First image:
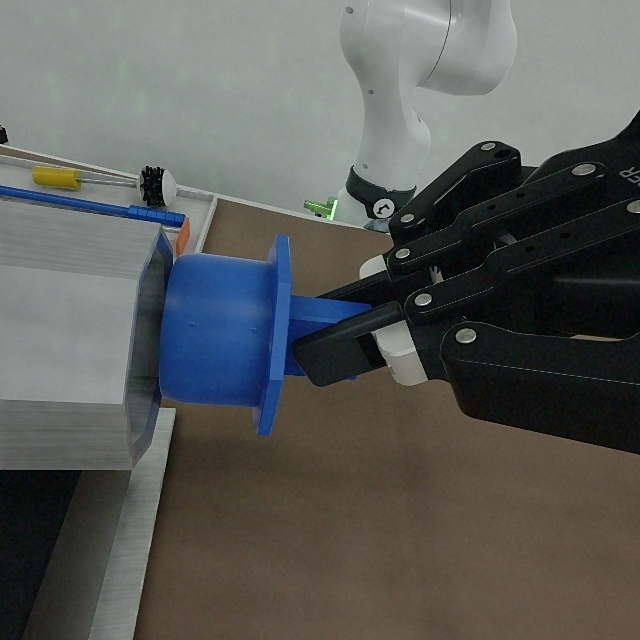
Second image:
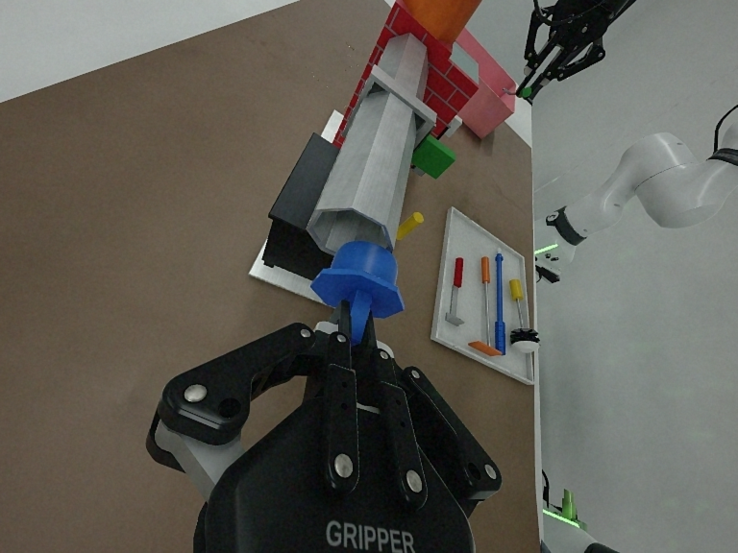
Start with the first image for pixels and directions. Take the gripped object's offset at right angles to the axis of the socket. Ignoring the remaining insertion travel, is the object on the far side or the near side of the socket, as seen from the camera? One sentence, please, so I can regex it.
It is on the far side.

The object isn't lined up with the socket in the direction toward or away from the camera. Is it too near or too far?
Too far

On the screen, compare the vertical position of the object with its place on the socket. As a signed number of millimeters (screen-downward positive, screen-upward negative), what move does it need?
+6 mm

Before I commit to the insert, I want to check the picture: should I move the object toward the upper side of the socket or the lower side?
Move it toward the lower side in the picture.

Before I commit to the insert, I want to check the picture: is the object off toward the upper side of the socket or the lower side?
It's off toward the upper side in the picture.
